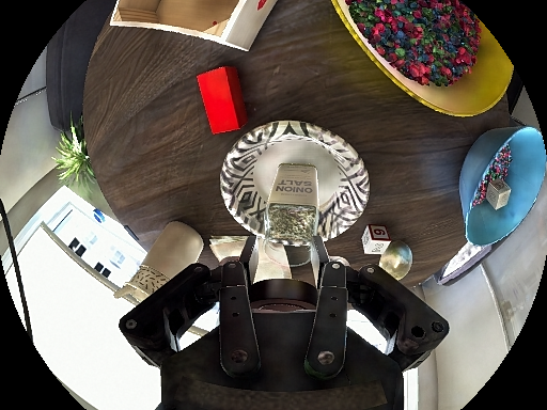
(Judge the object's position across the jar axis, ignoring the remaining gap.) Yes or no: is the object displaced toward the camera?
No
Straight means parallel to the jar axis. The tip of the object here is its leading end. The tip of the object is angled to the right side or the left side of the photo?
It is angled to the left side.
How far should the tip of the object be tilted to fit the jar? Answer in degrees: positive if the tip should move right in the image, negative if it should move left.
+5.1°
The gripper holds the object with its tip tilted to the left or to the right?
The tip is tilted to the left.
